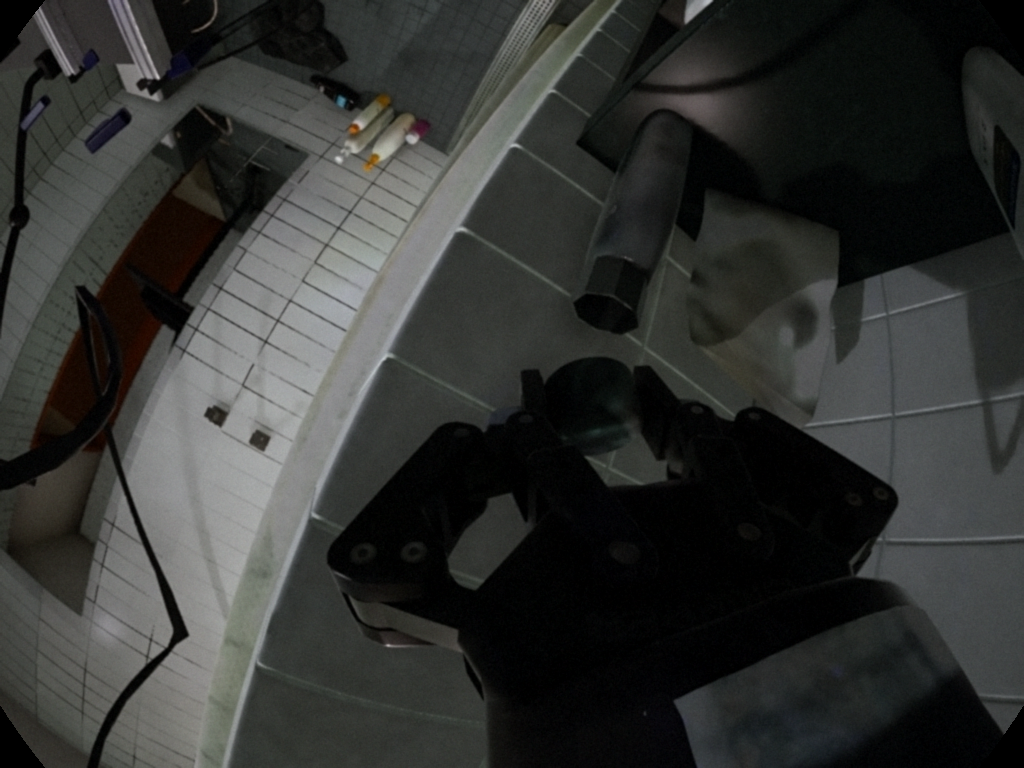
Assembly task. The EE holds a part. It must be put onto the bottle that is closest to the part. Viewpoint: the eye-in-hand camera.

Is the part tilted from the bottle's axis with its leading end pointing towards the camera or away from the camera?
Away
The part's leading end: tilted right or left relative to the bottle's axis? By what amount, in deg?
Left, 24 degrees
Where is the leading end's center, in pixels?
(587, 383)
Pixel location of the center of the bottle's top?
(604, 314)
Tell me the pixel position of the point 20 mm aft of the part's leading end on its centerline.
(596, 428)
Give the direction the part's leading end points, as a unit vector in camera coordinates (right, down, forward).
[-0.05, -0.81, 0.58]
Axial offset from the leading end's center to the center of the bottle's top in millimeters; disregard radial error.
32.7 mm
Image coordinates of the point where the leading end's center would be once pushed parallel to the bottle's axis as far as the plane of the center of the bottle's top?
(609, 315)
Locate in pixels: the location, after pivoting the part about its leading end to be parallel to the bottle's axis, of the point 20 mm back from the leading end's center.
(571, 430)
